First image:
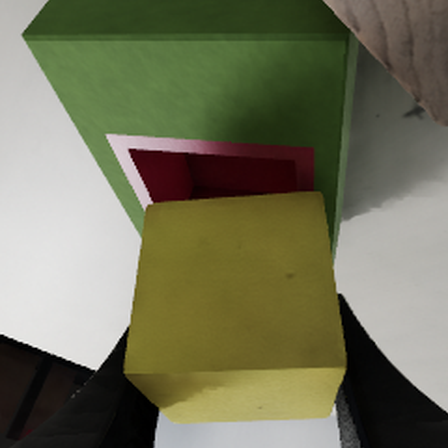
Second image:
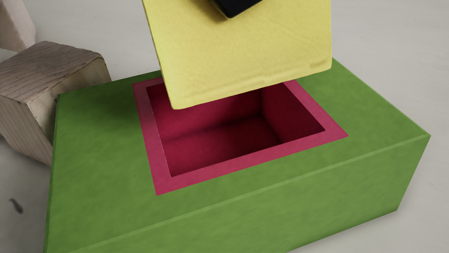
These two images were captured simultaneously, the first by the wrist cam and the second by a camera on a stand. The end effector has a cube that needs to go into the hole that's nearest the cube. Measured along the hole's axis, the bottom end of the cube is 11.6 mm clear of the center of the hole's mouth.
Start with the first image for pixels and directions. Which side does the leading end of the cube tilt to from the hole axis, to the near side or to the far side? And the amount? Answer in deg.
6 degrees to the far side

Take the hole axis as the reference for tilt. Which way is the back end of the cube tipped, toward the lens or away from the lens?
Toward the lens

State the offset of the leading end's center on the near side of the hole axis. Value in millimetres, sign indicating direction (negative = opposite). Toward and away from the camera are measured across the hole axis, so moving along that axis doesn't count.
-4.1

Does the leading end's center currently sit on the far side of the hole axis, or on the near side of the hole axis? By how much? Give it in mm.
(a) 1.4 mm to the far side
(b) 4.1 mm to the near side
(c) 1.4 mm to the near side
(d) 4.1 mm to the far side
d

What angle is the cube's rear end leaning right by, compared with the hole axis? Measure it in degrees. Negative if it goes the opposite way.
+13

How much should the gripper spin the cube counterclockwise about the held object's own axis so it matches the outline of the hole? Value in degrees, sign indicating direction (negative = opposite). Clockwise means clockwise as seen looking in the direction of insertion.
+2

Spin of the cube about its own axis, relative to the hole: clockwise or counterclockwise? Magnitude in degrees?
2 degrees clockwise

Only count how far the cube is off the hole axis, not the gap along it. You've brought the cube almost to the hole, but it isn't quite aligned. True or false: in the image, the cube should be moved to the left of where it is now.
True

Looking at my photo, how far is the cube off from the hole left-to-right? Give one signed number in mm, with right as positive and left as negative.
+11.3 mm
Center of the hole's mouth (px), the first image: (221, 209)
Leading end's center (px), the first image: (240, 247)
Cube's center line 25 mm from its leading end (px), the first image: (241, 303)
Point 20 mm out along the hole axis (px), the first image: (208, 251)
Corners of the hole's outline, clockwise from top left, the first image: (125, 148), (295, 160), (299, 259), (172, 243)
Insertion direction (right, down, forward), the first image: [0.24, -0.85, 0.46]
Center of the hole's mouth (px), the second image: (225, 106)
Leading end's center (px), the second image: (232, 68)
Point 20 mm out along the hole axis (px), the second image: (221, 65)
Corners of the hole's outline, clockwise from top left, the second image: (145, 87), (261, 58), (326, 130), (170, 178)
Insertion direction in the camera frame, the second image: [0.08, 0.75, 0.66]
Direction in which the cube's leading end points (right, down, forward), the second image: [0.18, 0.87, 0.45]
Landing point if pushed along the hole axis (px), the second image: (234, 90)
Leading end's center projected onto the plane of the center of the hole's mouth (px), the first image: (247, 223)
